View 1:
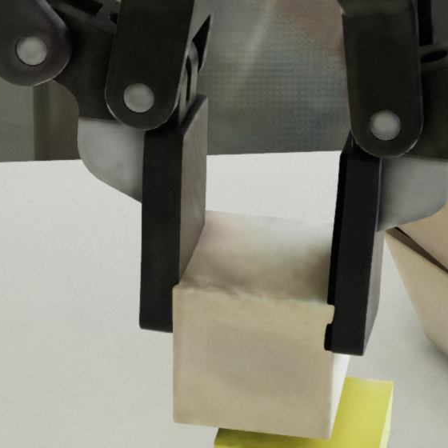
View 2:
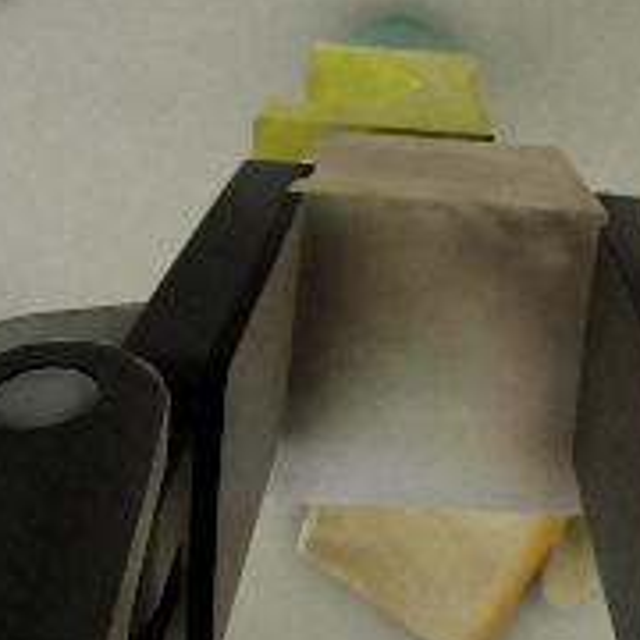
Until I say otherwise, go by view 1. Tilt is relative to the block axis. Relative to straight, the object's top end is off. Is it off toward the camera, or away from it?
toward
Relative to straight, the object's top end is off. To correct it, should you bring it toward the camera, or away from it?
away
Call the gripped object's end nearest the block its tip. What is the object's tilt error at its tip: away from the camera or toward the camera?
The tip is off by 3.7° away from the camera.
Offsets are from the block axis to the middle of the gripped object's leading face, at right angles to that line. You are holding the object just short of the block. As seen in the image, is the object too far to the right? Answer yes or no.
No
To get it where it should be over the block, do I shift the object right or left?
right
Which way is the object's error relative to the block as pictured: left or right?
Left
